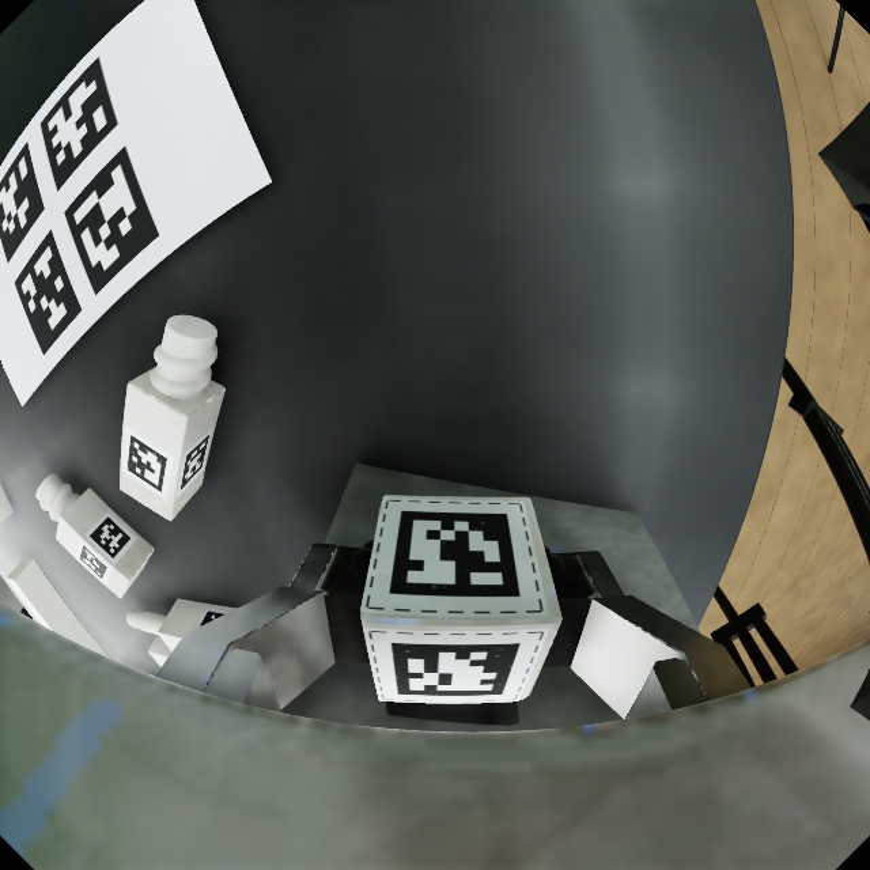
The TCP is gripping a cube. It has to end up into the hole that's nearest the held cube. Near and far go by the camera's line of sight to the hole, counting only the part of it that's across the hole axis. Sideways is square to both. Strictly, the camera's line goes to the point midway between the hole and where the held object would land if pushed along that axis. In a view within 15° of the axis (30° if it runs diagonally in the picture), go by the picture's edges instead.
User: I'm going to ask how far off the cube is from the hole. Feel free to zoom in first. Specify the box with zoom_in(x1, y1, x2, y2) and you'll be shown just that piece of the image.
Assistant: zoom_in(270, 470, 570, 770)
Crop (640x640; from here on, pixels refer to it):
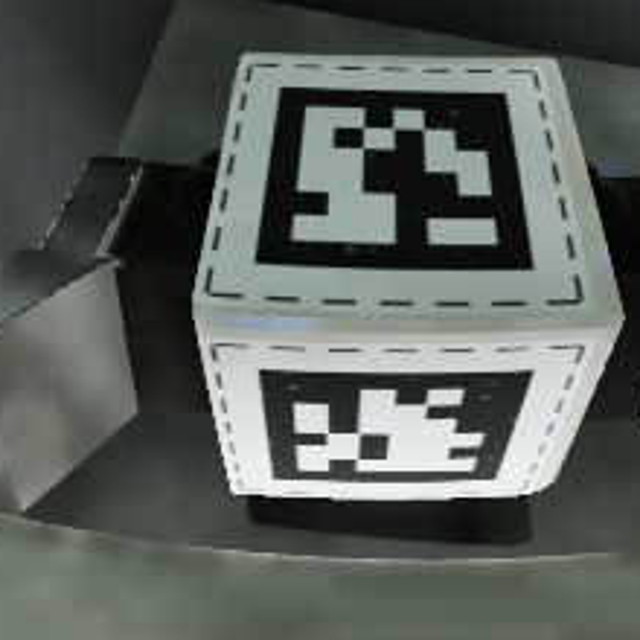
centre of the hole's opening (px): [394, 419]
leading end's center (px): [388, 369]
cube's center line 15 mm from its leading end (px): [396, 282]
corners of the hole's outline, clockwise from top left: [273, 297], [510, 329], [533, 546], [244, 521]
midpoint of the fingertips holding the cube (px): [396, 229]
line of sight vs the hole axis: 33°
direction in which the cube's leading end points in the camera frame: [-0.02, 0.87, 0.49]
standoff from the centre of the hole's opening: 15.2 mm
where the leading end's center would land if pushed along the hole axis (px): [358, 438]

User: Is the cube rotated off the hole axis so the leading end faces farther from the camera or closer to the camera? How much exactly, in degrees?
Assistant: 6° farther

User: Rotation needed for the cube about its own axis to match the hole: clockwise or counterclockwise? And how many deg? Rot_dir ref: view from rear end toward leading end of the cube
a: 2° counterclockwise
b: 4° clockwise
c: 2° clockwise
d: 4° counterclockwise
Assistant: c

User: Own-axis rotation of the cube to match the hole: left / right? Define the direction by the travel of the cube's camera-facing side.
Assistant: left

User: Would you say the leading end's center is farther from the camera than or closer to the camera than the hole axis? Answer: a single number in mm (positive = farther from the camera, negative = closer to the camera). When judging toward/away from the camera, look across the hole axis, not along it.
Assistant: -4.5

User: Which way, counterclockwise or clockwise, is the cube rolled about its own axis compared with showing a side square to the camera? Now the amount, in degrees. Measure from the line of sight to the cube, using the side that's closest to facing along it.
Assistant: 5° counterclockwise

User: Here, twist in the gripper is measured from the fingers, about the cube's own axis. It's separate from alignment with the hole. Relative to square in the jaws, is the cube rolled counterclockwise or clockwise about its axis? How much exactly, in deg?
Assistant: 1° counterclockwise
